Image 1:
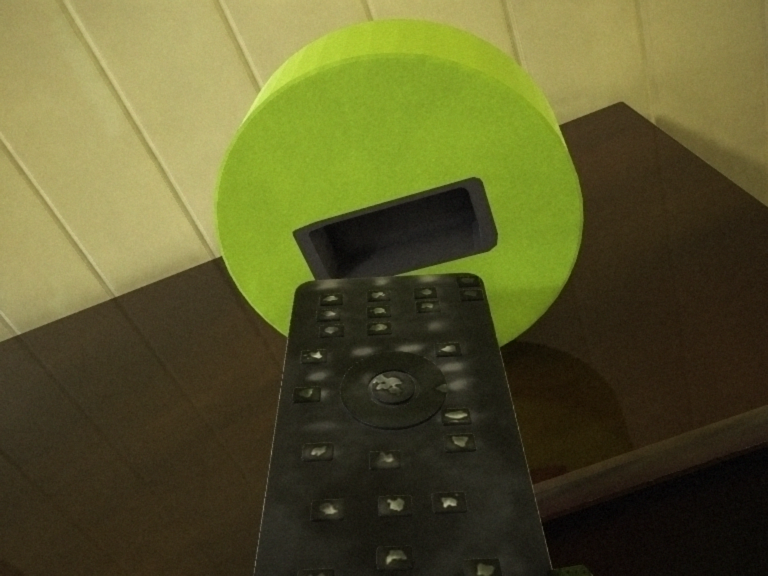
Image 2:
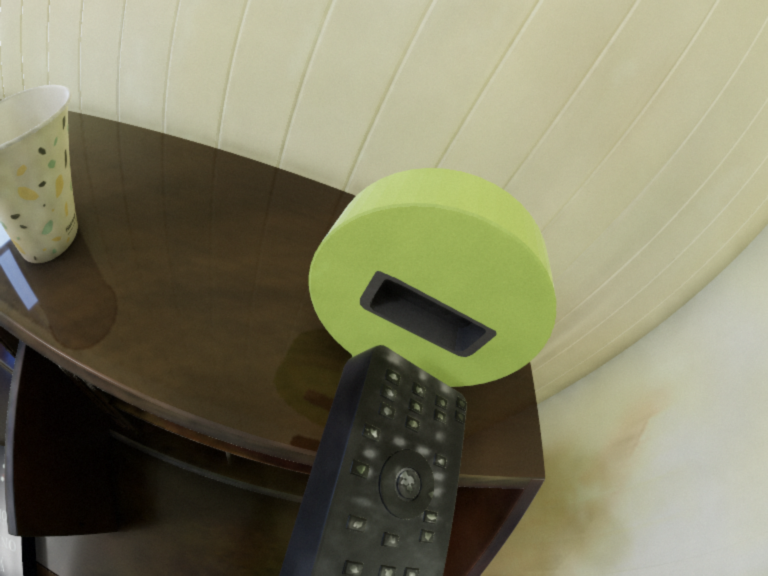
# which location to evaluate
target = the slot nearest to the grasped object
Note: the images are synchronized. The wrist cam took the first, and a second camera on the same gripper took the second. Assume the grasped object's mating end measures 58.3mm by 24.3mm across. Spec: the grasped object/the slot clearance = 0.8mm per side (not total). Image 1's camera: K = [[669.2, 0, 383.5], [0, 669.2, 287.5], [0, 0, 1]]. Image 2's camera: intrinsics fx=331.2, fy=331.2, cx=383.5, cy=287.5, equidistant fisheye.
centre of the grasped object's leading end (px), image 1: (389, 302)
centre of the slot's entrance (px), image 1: (395, 238)
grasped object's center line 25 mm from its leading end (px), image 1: (392, 355)
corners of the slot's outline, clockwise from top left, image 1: (306, 230), (466, 185), (485, 246), (333, 285)
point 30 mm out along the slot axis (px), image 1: (391, 287)
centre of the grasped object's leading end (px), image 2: (409, 377)
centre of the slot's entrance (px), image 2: (426, 319)
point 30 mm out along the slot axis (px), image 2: (415, 365)
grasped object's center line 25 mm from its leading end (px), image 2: (400, 428)
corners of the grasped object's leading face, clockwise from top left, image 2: (349, 356), (380, 340), (466, 395), (432, 404)
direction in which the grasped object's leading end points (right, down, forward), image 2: [0.20, -0.71, 0.67]
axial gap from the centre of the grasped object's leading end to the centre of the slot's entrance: 36 mm
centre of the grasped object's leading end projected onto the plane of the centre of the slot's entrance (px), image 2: (424, 319)
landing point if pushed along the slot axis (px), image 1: (395, 242)

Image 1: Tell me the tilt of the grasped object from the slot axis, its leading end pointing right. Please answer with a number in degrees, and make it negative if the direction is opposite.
-4

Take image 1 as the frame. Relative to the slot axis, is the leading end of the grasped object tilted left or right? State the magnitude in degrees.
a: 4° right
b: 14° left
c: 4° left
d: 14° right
c

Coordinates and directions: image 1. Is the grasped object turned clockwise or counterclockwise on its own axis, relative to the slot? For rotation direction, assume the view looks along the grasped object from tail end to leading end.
clockwise

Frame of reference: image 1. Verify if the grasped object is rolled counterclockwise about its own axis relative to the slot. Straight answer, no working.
no

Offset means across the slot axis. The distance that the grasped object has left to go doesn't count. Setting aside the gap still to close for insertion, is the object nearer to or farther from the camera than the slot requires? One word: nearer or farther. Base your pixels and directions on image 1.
farther

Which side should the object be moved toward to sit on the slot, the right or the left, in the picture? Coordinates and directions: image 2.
right

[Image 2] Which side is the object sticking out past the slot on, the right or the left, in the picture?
left
